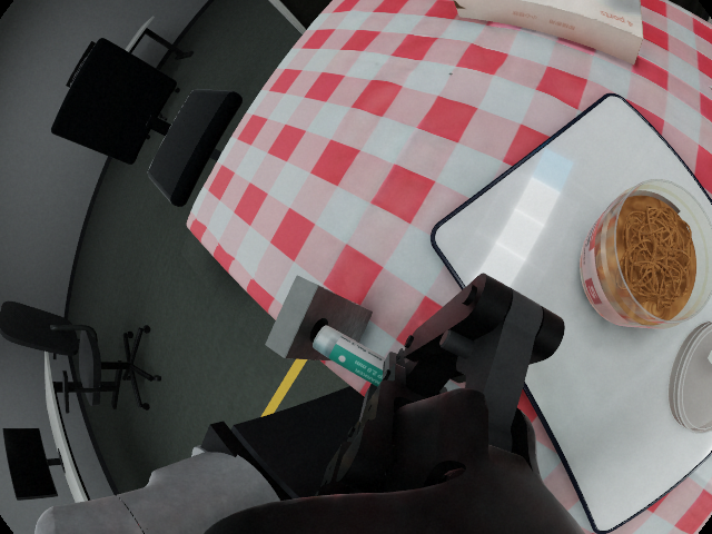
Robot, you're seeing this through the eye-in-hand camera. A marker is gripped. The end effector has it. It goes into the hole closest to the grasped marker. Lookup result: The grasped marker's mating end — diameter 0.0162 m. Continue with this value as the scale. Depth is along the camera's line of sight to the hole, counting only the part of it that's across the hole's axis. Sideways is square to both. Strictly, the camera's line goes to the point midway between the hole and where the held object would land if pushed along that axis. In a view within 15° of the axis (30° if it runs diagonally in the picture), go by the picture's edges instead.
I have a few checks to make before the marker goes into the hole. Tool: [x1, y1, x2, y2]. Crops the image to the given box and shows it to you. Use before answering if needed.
[270, 270, 400, 400]
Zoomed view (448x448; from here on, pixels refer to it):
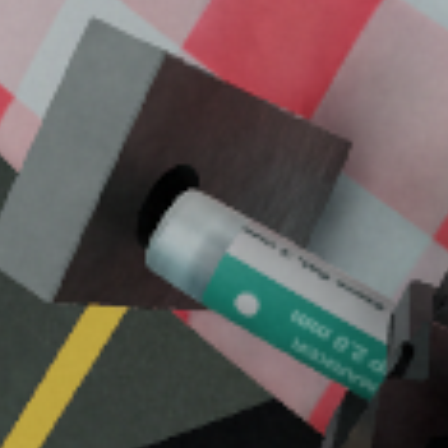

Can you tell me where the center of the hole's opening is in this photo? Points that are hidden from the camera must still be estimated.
(168, 208)

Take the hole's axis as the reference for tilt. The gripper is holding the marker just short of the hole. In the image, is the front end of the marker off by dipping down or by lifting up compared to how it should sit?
up

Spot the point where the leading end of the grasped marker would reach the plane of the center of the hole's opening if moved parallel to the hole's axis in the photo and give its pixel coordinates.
(141, 211)

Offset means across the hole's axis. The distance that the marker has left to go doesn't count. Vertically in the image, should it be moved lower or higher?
Higher

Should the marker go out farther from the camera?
Yes

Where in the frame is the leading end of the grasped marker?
(166, 225)

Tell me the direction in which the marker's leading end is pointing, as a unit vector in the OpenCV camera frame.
[-0.86, -0.46, 0.21]

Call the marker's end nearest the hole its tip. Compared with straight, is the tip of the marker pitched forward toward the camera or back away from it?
The tip is pitched forward toward the camera.

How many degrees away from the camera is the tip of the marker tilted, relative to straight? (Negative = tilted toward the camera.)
-18°

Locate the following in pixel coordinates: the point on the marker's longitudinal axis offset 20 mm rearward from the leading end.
(269, 286)

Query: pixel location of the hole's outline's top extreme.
(192, 166)

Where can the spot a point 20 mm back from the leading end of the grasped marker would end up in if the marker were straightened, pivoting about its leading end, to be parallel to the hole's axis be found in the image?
(263, 278)
